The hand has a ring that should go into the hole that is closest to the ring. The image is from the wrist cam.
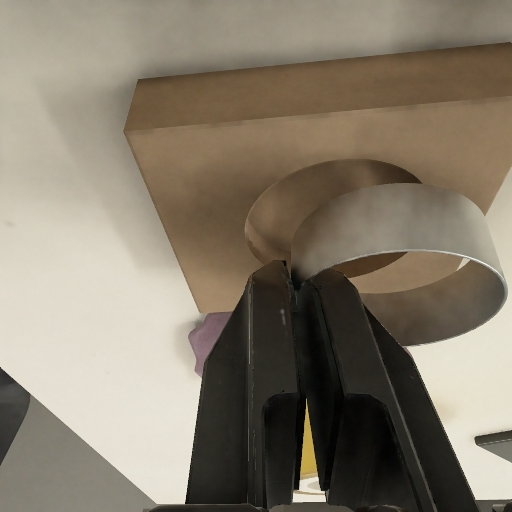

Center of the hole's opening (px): (336, 230)
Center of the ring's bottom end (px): (384, 248)
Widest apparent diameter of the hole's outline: 189 px
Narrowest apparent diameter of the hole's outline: 118 px
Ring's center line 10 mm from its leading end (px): (388, 282)
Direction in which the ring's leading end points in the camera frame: [0.07, -0.82, 0.57]
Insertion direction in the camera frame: [-0.02, -0.80, 0.60]
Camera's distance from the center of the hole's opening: 11.6 cm
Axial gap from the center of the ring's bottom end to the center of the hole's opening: 8.9 mm
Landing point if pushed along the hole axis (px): (377, 222)
